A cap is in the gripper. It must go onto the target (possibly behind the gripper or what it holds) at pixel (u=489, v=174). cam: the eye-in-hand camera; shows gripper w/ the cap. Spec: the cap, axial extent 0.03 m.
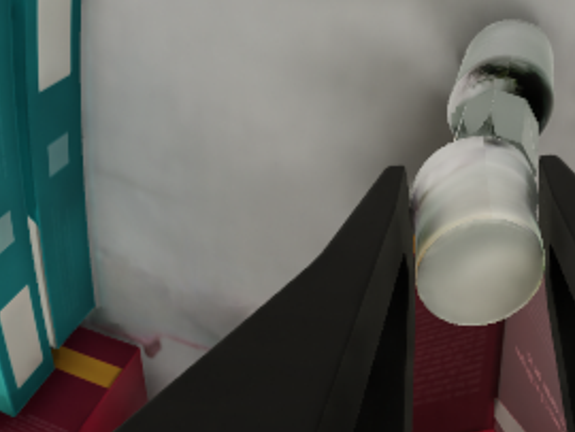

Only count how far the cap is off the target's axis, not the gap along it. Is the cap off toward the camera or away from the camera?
toward the camera
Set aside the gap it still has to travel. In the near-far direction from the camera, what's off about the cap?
It's too near the camera.
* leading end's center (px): [472, 191]
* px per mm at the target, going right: 5.3
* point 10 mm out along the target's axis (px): [485, 200]
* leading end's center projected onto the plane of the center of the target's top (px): [477, 166]
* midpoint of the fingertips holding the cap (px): [473, 188]
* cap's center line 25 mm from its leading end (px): [478, 259]
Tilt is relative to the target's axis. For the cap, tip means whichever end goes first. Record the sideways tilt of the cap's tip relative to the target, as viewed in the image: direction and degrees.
Left, 7°
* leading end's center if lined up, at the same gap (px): [485, 200]
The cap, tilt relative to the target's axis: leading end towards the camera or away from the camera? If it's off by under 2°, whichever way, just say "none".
away
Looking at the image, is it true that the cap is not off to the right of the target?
Yes
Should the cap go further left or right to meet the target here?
right
